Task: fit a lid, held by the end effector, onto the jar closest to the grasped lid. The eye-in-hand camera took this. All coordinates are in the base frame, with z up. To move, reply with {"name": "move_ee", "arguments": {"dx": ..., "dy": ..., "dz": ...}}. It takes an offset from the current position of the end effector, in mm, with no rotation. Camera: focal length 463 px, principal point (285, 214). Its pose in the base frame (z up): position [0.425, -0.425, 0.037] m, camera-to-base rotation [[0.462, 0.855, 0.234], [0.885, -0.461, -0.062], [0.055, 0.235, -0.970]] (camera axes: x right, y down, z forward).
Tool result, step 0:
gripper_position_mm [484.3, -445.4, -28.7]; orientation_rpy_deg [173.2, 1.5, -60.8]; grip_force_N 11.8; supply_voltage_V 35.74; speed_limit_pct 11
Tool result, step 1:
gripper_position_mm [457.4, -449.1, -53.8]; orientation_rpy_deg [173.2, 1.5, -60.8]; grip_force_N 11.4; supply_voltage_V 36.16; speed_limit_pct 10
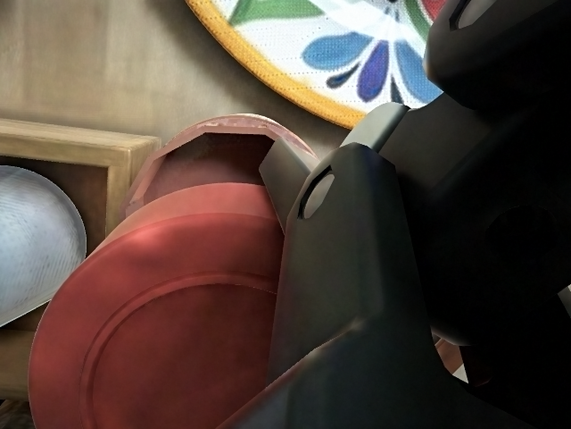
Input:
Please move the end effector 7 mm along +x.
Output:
{"name": "move_ee", "arguments": {"dx": 7.0, "dy": 0.0, "dz": 0.0}}
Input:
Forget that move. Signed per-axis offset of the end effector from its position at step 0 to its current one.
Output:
[-26.9, -3.7, -25.1]
